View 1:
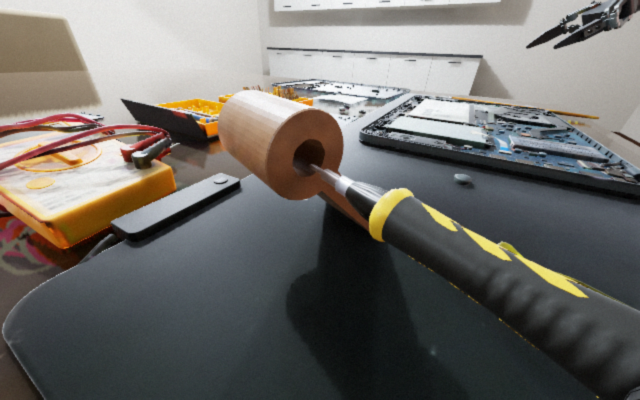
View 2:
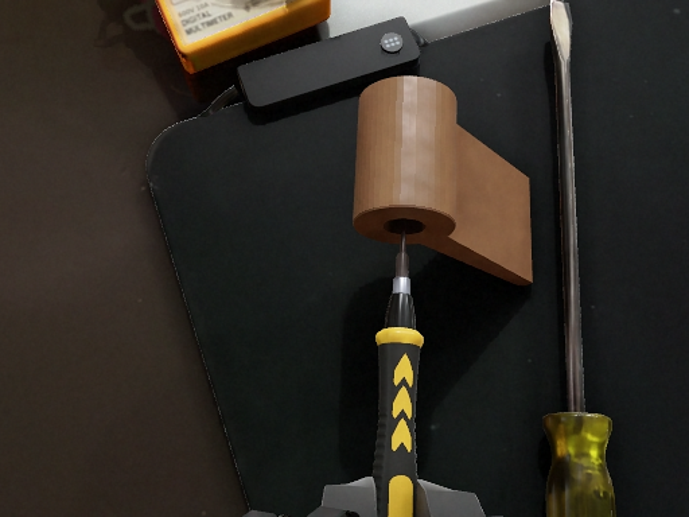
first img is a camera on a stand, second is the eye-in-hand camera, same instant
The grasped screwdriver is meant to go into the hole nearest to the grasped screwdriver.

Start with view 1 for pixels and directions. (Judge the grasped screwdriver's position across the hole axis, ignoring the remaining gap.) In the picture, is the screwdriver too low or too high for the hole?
It's too low in the picture.

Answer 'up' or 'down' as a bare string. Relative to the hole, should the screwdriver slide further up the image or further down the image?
up

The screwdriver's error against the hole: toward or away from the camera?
Away

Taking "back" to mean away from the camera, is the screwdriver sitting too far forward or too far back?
too far back

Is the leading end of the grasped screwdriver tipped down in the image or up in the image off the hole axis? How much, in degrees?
Up, 1 deg

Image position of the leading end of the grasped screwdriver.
(309, 164)

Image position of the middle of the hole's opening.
(309, 158)

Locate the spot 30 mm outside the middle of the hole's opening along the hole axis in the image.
(375, 194)

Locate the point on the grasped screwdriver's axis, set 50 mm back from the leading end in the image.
(444, 247)

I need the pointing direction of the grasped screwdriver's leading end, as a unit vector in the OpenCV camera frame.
[-0.61, -0.45, 0.65]

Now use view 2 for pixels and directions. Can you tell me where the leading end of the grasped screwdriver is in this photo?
(403, 229)

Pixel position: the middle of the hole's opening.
(404, 226)

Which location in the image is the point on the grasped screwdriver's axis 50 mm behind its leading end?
(397, 385)

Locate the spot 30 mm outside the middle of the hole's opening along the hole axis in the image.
(401, 317)

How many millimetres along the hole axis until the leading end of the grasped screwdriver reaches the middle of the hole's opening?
0.2 mm

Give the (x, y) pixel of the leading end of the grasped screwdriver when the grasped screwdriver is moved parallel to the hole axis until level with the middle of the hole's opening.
(403, 229)

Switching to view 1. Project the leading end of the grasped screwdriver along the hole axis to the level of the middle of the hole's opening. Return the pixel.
(309, 164)

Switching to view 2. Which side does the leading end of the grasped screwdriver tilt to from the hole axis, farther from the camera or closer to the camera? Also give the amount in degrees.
Closer, 1 deg

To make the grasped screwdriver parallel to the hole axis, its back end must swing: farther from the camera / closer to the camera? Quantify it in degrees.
Closer, 1 deg
